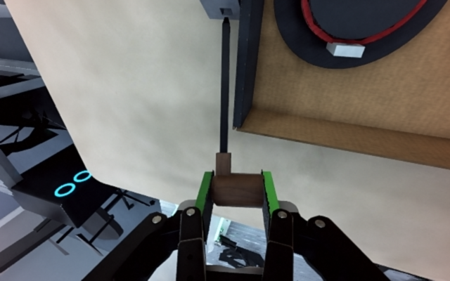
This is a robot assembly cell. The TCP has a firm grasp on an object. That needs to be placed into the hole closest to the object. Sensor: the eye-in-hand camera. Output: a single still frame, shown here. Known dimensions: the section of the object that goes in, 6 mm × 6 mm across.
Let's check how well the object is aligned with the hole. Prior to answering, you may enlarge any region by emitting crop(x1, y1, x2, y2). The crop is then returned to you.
crop(190, 0, 290, 100)
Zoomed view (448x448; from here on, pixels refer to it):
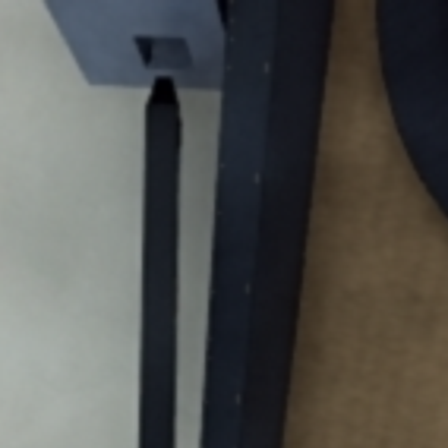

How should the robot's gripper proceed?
Tilt the object's back end 8° left and 6° to the far side, pivoting on its leading end. Turn it 8° counterclockwise, as seen from its back end. Shift the object 3 mm to the near side. Then slide it straight in.

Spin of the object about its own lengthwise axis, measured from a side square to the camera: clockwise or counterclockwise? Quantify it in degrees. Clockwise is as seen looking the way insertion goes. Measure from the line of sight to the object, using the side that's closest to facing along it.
Can't tell exactly from this view: somewhere between 3° clockwise and 33° counterclockwise. A closer look or another angle would help.

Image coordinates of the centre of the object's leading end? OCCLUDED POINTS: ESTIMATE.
[164, 80]

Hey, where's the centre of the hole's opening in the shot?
[164, 53]

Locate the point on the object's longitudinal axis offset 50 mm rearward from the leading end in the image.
[158, 364]

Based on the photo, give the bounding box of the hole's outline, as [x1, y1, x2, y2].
[132, 35, 196, 70]

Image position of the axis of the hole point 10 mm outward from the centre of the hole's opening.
[154, 113]

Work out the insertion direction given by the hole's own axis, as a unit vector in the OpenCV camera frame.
[0.17, -0.98, -0.07]

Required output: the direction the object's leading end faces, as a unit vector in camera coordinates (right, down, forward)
[0.02, -1.00, 0.01]

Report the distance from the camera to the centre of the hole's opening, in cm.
17.7 cm

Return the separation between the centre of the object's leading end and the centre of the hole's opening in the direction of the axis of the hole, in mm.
3 mm

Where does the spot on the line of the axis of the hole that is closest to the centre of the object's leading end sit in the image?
[161, 71]

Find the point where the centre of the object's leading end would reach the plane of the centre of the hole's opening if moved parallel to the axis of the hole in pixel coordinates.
[167, 63]
